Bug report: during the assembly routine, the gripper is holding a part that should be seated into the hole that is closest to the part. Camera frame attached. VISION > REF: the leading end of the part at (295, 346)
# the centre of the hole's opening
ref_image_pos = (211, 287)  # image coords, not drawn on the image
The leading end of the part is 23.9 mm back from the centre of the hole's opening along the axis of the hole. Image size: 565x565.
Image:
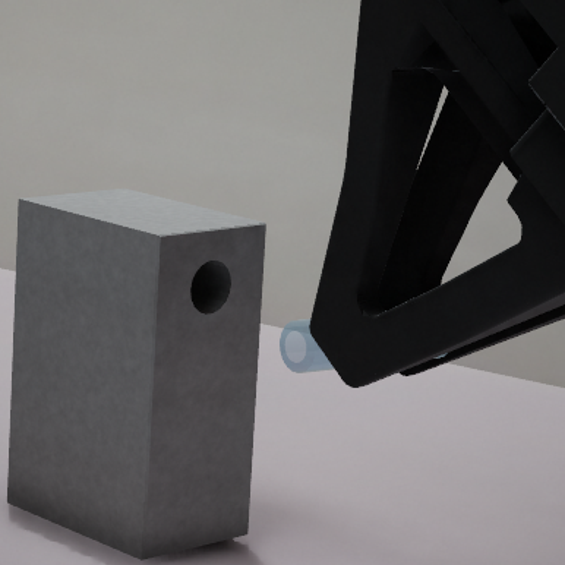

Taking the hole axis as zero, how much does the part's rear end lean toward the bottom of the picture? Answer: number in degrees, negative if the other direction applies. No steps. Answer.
-17
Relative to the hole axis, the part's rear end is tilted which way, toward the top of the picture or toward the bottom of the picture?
up
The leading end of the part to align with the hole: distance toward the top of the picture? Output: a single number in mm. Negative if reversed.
6
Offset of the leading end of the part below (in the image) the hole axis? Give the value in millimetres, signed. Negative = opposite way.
6
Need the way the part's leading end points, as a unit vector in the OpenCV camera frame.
[-0.70, 0.11, 0.70]
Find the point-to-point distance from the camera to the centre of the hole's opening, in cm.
43.1 cm
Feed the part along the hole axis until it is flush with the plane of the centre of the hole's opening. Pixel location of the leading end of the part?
(209, 321)
